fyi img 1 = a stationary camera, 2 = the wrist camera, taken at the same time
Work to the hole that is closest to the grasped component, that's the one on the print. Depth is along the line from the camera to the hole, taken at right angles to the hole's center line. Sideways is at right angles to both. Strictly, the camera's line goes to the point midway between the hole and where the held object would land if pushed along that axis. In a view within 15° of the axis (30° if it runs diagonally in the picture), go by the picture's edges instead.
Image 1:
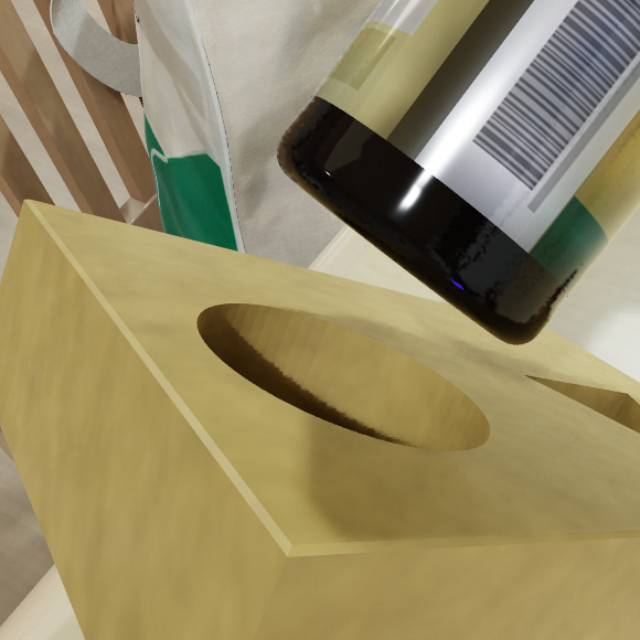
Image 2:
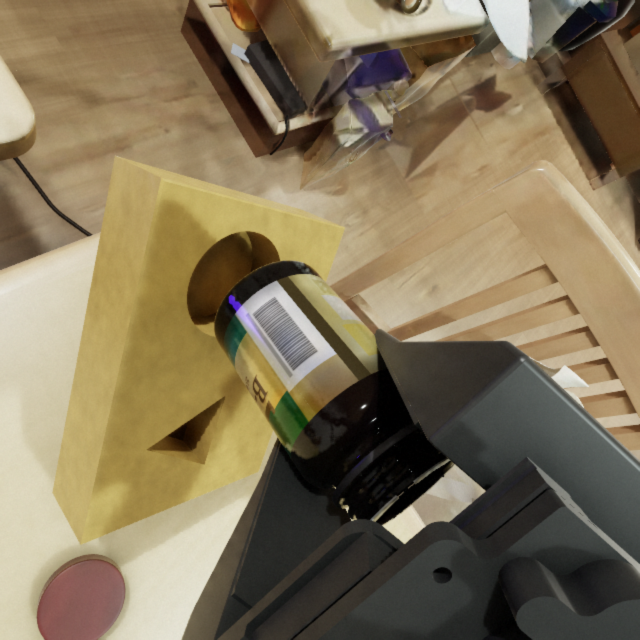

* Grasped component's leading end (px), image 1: (396,259)
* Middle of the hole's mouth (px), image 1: (348,369)
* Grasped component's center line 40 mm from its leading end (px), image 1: (563,38)
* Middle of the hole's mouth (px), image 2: (238,286)
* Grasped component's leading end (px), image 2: (266,305)
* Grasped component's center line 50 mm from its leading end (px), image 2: (338,399)
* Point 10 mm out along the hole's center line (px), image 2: (252,295)
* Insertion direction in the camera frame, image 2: [-0.71, -0.43, 0.56]
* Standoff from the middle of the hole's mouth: 19 mm
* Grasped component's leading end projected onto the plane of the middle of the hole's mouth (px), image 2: (238,287)
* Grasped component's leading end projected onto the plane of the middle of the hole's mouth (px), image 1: (350,369)

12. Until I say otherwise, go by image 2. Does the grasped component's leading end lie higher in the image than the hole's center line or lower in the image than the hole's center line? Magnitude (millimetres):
0 mm

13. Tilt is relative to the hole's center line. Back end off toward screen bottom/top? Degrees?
Toward screen bottom, 16°
